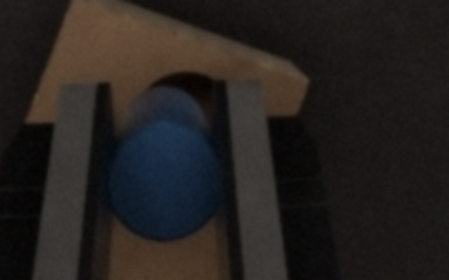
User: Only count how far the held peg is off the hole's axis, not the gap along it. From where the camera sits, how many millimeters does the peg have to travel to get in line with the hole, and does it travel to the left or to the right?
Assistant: 4.3 mm, to the right
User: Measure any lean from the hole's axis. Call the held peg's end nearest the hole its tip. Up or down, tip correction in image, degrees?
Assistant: Up 4.9°
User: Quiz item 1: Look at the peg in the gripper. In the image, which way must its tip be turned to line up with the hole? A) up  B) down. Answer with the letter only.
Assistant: A
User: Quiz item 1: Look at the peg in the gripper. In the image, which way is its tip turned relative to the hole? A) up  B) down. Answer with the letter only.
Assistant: B
